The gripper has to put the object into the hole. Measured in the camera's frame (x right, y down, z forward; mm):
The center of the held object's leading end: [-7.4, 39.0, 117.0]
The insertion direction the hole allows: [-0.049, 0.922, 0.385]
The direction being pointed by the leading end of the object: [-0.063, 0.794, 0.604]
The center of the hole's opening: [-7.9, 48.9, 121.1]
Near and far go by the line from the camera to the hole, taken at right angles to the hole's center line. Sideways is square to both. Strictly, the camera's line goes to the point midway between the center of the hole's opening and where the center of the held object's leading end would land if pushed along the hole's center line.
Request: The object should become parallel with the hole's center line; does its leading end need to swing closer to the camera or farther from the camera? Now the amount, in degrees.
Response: Closer, 14.6 degrees
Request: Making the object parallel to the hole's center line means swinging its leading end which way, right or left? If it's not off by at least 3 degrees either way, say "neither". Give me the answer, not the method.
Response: neither
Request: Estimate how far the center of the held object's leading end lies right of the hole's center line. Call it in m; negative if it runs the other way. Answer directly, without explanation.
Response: 0.0000
